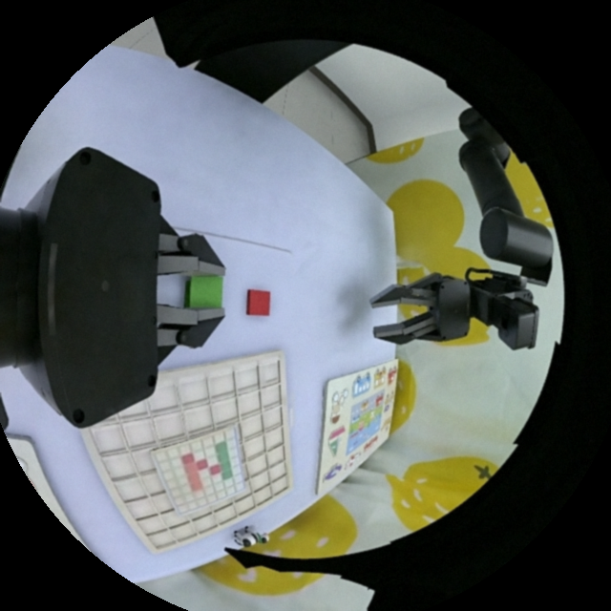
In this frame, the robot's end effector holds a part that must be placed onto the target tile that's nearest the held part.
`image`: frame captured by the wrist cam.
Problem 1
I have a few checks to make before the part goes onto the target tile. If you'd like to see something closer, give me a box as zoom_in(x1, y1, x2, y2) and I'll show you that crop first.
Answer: zoom_in(160, 240, 260, 340)
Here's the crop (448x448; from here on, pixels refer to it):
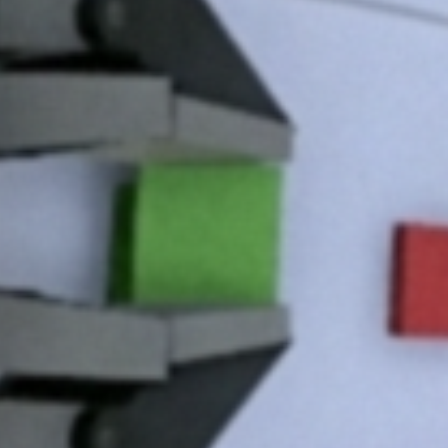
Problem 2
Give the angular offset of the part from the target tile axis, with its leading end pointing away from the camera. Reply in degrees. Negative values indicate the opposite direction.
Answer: 15
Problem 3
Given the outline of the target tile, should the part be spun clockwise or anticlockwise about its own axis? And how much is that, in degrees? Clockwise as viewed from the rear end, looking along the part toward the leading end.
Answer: 3 deg clockwise
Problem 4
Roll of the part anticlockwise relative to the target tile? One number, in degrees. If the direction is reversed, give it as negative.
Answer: 3
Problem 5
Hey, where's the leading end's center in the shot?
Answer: [206, 235]
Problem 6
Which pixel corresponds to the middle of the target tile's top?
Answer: [174, 257]
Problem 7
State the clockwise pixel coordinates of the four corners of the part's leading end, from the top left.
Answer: [138, 158], [280, 167], [274, 310], [132, 307]
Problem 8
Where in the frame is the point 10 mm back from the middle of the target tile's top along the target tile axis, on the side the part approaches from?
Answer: [193, 255]
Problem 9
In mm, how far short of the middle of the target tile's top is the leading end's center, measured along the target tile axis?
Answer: 19.2 mm
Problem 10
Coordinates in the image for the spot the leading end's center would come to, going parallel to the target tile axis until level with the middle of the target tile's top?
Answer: [169, 241]
